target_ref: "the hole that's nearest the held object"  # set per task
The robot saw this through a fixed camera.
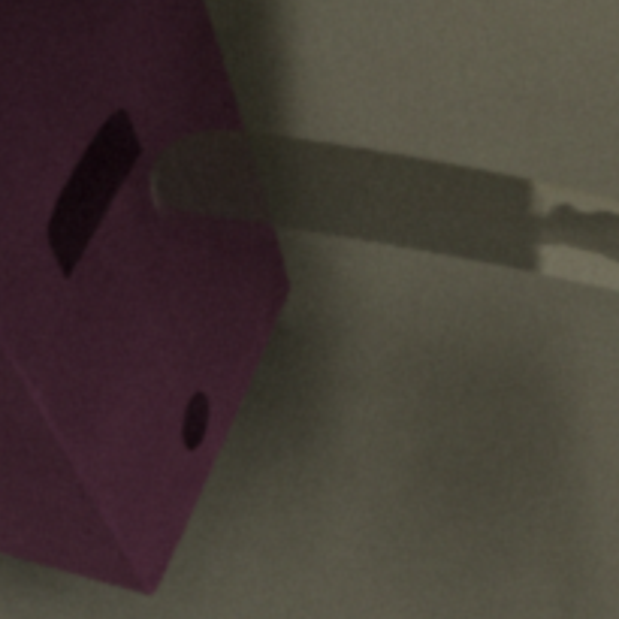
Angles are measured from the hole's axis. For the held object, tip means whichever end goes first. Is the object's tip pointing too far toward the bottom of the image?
No
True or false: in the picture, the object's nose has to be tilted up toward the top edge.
False
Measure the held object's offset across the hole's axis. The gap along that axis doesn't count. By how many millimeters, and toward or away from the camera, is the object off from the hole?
6.2 mm away from the camera.
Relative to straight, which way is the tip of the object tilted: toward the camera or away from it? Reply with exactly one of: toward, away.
toward
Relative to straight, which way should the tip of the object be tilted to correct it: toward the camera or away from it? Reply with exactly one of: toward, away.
away
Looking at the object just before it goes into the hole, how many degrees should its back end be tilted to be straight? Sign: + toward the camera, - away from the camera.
+4°
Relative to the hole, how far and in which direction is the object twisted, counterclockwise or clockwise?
It's twisted 9° clockwise.
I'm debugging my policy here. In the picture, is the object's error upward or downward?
Upward
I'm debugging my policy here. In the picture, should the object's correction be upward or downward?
Downward
